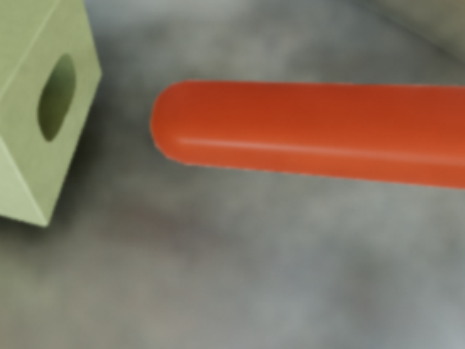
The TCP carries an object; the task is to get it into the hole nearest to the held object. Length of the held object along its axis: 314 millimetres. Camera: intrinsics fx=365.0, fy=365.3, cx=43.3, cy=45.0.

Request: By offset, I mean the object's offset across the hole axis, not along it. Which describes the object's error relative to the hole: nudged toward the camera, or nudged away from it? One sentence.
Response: It's nudged toward the camera.
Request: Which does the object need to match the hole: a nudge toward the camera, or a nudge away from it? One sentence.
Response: It needs a nudge away from the camera.
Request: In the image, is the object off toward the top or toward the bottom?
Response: Bottom
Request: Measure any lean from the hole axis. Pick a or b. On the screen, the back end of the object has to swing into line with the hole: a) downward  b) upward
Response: a
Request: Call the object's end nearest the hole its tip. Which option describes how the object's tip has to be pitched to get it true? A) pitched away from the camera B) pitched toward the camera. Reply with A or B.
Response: B
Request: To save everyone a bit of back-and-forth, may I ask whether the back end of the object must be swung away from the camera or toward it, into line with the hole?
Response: Away
